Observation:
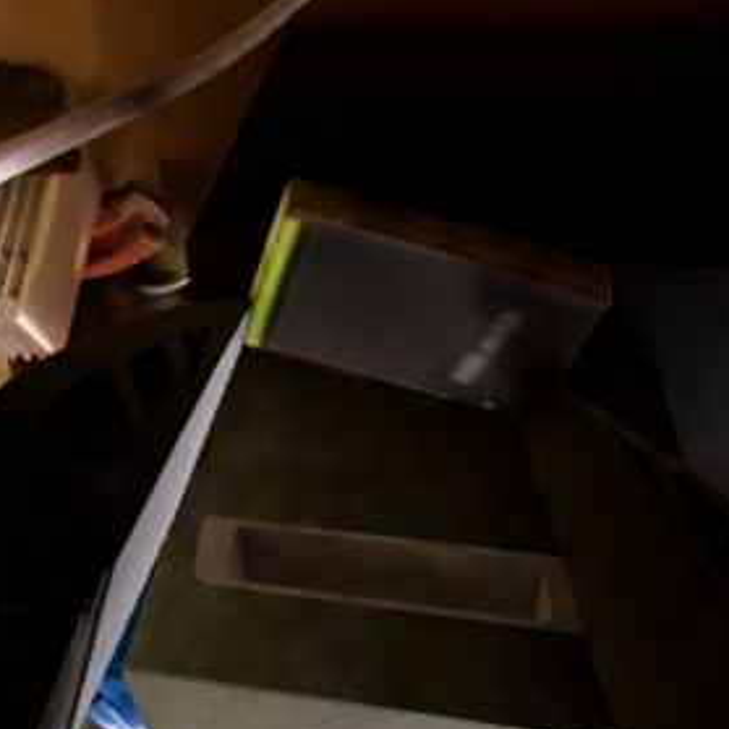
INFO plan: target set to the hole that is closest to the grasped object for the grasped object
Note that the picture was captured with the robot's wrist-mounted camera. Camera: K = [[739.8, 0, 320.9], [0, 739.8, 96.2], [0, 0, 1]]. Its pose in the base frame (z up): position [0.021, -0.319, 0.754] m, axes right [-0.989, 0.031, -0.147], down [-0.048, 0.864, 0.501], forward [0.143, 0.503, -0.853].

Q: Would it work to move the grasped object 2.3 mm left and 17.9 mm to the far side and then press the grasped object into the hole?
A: No. That move goes the wrong way. Tilt the grasped object's tail end 15° left and 4° to the far side, pivoting on its leading end. Move the grasped object 2.3 mm left and 17.9 mm to the near side. Then guide it straight in.
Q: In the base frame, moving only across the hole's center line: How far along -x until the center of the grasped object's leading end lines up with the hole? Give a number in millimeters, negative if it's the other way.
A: -0.3
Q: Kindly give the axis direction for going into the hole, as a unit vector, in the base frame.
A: [-0.04, 1.00, 0.00]
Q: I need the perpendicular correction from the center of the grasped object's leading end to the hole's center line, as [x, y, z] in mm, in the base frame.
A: [0.3, 0.0, 18.0]
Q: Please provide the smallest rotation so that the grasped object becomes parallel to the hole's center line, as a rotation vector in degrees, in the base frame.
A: [3, 0, 15]
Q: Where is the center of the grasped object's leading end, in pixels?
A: (387, 372)
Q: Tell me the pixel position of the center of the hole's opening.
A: (383, 570)
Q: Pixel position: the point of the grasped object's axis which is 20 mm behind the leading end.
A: (414, 304)
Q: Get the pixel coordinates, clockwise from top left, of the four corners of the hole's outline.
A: (235, 524), (546, 561), (552, 622), (222, 579)
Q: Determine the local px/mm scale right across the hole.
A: 5.2
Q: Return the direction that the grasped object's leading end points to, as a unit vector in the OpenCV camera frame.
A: [-0.19, 0.81, 0.56]
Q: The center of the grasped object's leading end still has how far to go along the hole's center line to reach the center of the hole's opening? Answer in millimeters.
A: 34.4 mm
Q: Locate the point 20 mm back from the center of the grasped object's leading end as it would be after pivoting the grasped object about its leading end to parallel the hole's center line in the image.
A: (384, 296)
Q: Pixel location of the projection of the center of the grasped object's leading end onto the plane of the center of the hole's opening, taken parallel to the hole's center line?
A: (391, 482)
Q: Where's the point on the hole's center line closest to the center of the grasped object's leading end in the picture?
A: (378, 459)
